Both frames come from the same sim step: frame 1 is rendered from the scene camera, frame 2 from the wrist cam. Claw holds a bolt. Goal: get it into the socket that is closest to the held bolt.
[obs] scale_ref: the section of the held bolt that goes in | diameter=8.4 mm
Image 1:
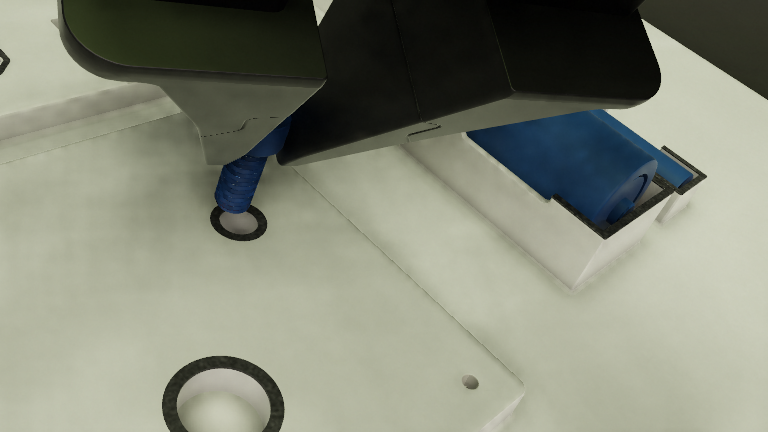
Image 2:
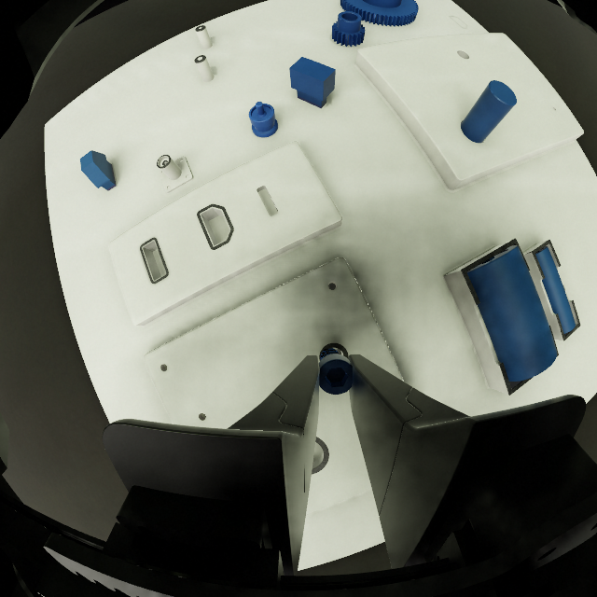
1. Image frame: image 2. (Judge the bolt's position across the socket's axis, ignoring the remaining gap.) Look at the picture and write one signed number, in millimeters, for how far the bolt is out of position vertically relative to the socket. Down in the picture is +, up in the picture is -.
-1.0 mm
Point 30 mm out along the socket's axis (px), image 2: (339, 368)
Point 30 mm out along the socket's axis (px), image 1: (262, 115)
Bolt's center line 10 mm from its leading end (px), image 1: (241, 169)
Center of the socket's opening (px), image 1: (239, 220)
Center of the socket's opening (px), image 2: (333, 357)
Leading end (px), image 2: (329, 356)
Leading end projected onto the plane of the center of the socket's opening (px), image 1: (228, 217)

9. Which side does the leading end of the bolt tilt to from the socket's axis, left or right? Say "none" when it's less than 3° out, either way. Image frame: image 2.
none

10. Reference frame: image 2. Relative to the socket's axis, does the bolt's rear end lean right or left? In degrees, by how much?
Right, 1°

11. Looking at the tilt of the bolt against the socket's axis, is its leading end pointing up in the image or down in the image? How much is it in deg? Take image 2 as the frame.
Up, 7°

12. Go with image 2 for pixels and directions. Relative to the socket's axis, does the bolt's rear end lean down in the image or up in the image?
Down
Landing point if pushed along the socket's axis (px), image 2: (328, 355)
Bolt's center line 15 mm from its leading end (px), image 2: (332, 366)
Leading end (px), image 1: (232, 199)

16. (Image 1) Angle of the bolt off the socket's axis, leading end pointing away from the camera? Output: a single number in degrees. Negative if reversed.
6

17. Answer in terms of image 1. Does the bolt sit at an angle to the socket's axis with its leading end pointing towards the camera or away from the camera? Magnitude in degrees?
Away, 6°
